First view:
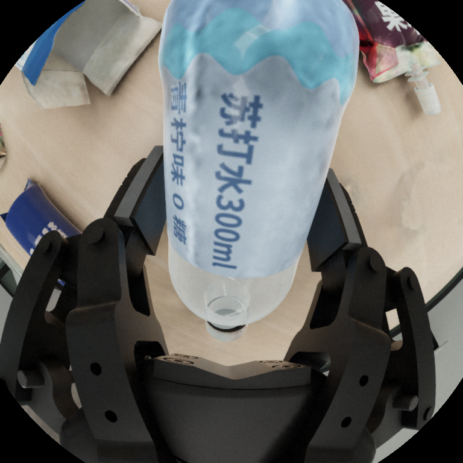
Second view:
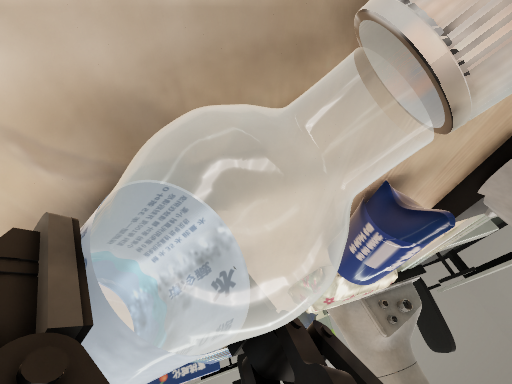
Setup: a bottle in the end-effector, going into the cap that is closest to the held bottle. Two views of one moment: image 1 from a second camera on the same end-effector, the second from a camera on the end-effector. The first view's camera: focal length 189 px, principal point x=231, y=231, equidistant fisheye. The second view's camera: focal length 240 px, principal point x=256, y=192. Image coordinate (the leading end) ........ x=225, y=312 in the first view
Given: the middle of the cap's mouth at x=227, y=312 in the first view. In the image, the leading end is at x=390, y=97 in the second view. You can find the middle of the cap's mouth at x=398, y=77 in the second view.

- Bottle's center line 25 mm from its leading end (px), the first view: x=228, y=290
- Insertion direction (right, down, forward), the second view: [0.73, -0.56, -0.39]
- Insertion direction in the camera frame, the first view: [-0.06, 0.84, 0.54]
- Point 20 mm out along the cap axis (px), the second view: x=320, y=137
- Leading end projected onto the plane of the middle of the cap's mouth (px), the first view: x=225, y=314
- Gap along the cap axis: 3.3 mm
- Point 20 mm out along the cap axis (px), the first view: x=228, y=295
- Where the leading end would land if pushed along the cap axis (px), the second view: x=405, y=86

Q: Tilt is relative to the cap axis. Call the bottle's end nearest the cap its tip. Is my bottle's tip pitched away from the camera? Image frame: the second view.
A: Yes.

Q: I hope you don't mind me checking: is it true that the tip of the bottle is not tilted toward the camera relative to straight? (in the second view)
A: Yes
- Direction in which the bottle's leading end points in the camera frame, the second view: [0.74, -0.58, -0.34]
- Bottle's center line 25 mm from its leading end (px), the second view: x=299, y=167
